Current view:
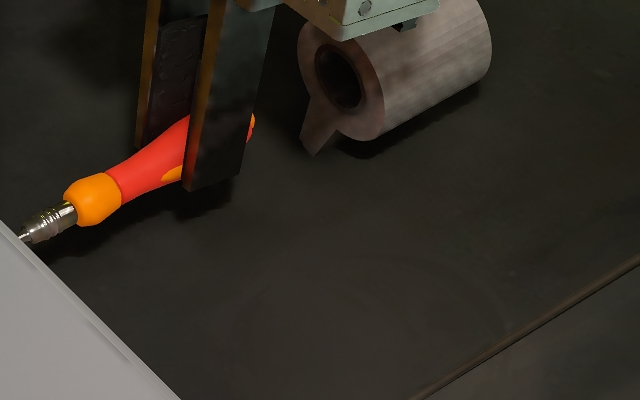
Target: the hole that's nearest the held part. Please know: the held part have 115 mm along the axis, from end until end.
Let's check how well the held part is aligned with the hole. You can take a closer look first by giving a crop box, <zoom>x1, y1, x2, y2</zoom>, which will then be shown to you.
<zoom>90, 0, 450, 360</zoom>
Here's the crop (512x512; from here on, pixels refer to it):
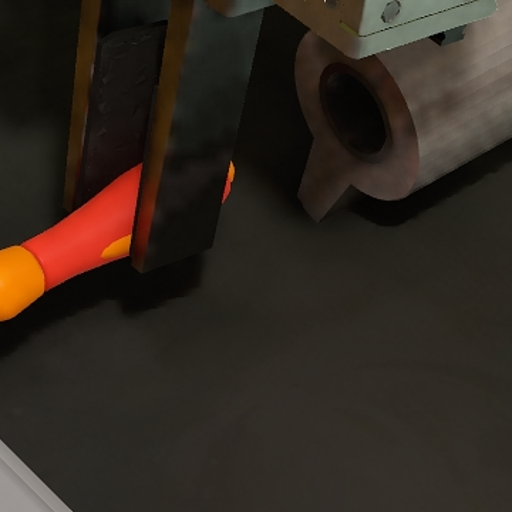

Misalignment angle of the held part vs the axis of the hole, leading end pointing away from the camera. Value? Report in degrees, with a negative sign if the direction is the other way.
0

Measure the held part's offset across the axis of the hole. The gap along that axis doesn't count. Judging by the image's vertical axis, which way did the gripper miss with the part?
Up

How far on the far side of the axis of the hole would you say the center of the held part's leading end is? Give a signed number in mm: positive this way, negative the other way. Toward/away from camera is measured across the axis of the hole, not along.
0
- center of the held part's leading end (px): [228, 163]
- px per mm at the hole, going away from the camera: 2.0
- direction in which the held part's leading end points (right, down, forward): [0.76, -0.44, 0.48]
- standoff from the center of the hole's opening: 41 mm
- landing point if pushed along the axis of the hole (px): [347, 99]
